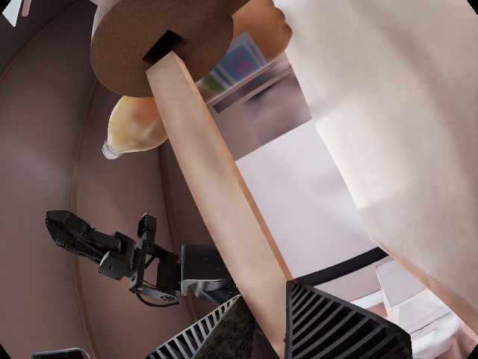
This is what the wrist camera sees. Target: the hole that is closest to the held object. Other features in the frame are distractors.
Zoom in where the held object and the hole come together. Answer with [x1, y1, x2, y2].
[100, 0, 290, 190]
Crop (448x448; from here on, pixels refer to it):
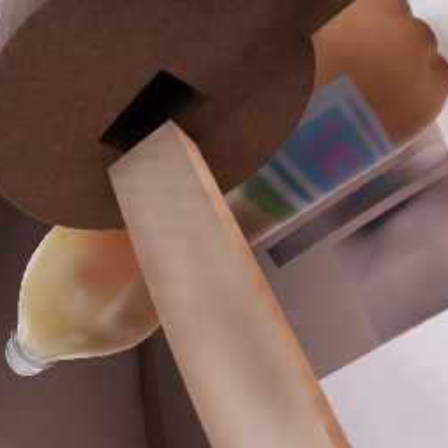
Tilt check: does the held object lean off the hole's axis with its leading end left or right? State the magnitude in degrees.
Left, 3°
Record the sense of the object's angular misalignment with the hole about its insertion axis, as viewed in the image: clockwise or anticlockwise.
clockwise
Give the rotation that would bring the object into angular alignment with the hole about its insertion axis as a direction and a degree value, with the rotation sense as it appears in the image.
anticlockwise 14 deg
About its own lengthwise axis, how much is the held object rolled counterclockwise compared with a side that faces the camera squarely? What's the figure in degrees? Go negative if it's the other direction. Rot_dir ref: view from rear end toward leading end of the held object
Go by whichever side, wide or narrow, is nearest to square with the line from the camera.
19
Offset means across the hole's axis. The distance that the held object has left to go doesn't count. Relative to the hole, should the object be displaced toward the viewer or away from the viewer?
Toward the viewer
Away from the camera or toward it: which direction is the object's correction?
Toward the camera.
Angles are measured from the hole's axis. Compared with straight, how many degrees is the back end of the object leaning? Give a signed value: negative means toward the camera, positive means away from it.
-2°
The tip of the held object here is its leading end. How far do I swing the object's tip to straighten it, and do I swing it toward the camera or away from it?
2°, toward the camera
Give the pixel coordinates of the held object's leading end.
(152, 156)
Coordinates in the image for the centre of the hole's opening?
(153, 118)
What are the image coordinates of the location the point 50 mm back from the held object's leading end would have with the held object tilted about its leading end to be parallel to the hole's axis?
(212, 326)
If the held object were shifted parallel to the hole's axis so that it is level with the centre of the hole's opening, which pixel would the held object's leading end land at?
(150, 151)
